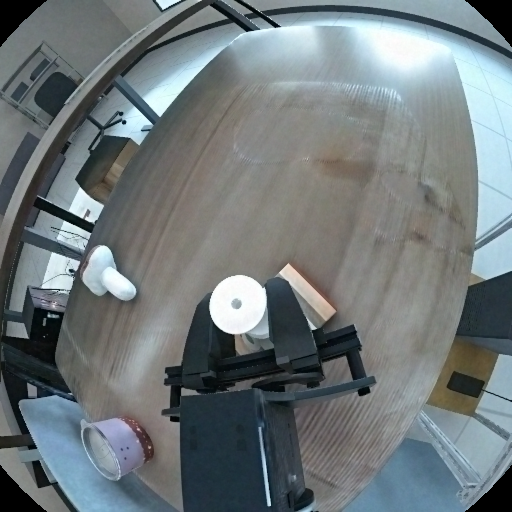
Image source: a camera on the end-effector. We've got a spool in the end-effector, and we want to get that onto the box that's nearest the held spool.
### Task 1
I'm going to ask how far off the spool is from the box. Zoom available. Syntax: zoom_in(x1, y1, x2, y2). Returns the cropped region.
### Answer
zoom_in(150, 160, 410, 420)
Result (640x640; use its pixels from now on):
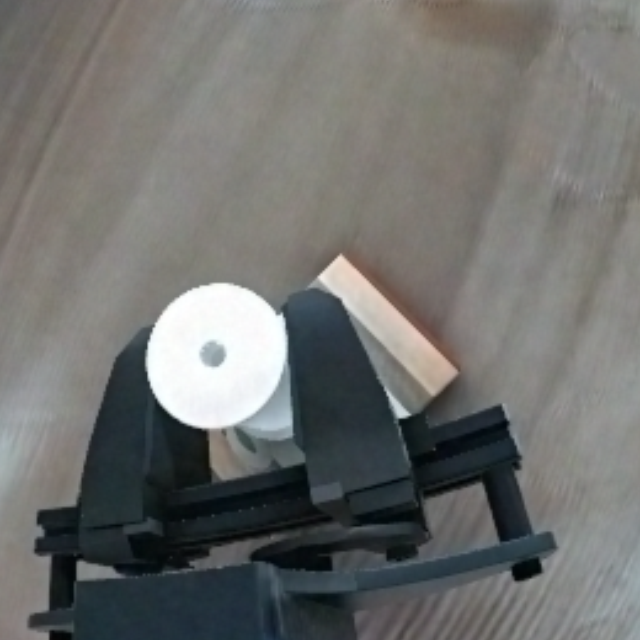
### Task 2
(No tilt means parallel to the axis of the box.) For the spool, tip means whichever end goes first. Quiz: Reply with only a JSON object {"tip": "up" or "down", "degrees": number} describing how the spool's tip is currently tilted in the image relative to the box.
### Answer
{"tip": "down", "degrees": 7}
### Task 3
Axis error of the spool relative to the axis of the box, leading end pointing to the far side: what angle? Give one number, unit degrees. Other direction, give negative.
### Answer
3
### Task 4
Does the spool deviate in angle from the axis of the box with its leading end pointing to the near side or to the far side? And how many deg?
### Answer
far side, 3°
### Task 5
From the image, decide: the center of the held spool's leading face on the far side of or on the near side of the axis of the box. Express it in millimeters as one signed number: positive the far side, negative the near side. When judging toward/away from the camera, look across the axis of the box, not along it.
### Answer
8.6
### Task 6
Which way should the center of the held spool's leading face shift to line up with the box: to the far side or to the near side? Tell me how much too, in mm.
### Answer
near side, 8.6 mm
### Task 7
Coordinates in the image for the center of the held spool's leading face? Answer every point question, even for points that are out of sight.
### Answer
[275, 386]
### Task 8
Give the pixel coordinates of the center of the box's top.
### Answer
[308, 398]
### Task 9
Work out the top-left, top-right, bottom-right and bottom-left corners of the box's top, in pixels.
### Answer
[170, 417], [344, 248], [464, 367], [269, 541]
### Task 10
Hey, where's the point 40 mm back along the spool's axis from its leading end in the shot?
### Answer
[227, 362]
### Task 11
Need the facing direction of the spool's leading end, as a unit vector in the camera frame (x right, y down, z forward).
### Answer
[0.28, 0.38, 0.88]
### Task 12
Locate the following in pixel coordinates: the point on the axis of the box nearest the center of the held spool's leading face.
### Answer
[305, 398]
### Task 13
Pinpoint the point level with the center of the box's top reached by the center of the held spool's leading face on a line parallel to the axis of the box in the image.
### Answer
[279, 386]
